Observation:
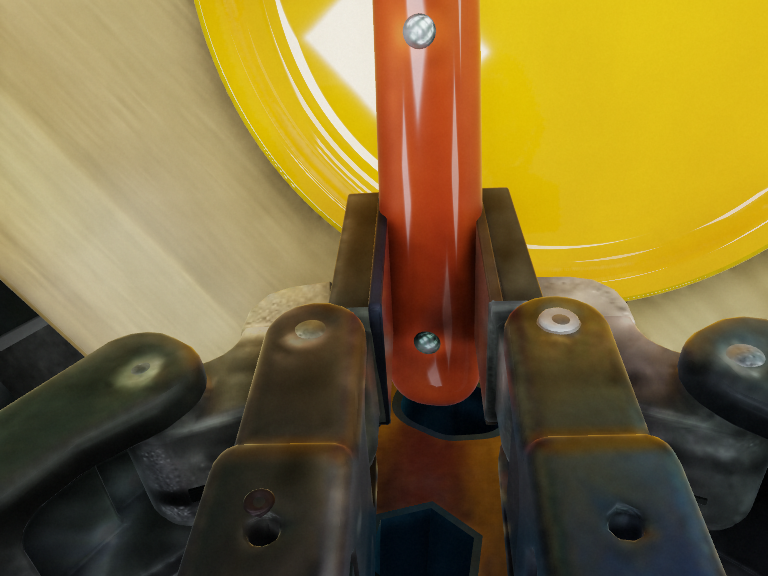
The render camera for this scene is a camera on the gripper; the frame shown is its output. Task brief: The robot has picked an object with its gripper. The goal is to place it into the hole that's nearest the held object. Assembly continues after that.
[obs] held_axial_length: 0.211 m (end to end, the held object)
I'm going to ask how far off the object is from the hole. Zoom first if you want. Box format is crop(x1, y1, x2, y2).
crop(210, 110, 570, 470)
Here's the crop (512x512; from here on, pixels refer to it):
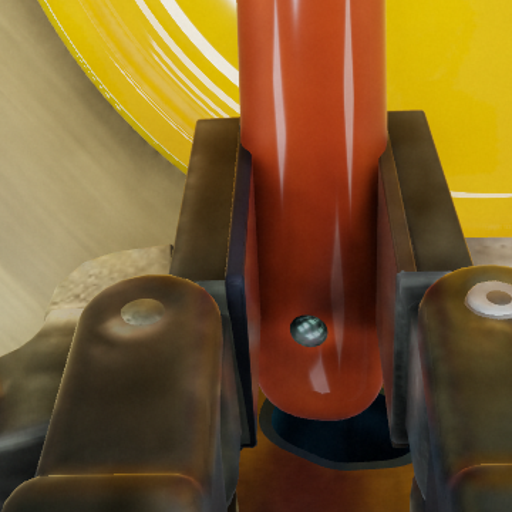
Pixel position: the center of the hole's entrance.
x=345, y=421
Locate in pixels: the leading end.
x=320, y=409
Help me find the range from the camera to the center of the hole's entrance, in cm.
12.6 cm
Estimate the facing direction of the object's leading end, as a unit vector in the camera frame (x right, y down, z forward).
[0.06, 0.88, 0.47]
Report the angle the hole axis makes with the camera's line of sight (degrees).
51.0
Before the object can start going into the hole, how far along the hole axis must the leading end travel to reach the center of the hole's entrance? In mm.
2 mm
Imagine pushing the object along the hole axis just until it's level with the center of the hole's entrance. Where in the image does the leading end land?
x=320, y=419
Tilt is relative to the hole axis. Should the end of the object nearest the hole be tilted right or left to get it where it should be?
left
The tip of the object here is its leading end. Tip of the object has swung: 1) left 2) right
2
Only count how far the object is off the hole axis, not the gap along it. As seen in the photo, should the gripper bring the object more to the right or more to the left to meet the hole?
It should bring it more to the right.
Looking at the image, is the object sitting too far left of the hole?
Yes
